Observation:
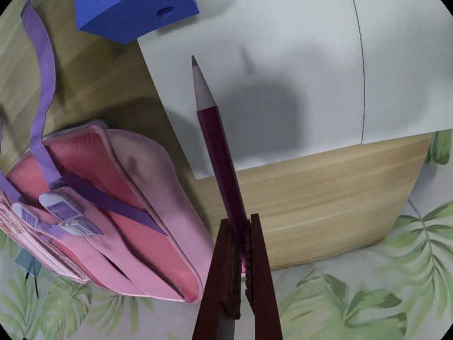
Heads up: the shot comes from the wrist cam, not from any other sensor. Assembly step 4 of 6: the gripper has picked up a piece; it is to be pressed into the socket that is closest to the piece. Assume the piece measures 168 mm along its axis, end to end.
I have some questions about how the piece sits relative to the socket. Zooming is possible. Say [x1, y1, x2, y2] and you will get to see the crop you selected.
[50, 0, 240, 190]
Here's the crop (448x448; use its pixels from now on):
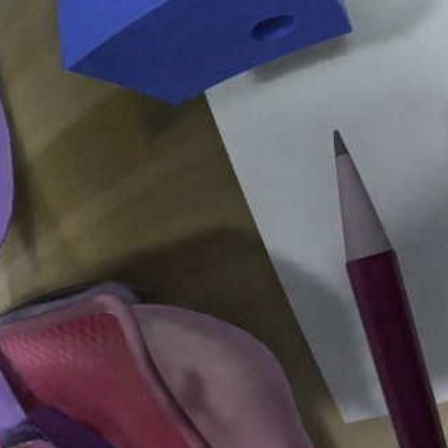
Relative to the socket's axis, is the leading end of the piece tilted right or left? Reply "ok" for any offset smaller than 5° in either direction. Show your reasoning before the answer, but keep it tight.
Leading end at (335,130)
30 mm back along its center line: (384,309)
If it were straight, that would be at (385,308)
The difference has a component of 1.2 px left
At about 6.25 px/mm, that's 1.2 / 6.25 = 0.2 mm
Its rear end leans asin(0.2 / 30) = 0° that way
=> ok
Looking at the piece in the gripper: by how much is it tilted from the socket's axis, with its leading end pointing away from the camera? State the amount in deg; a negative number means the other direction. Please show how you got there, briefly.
If it were straight, the piece would be seen about 75° from end-on
It's seen about 74° from end-on
Its rear end leans 75 - 74 = 1° toward the camera, so its leading end points away from the camera
=> +1
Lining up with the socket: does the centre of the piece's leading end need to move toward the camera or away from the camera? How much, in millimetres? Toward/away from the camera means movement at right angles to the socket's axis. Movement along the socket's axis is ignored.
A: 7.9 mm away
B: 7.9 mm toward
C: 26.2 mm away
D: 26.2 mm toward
A
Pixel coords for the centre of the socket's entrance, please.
(274,28)
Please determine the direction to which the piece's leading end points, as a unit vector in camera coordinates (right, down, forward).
[-0.25, -0.90, -0.35]
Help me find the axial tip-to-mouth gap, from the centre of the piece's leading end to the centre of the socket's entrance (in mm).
26.2
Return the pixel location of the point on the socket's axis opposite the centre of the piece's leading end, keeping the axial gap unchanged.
(307,150)
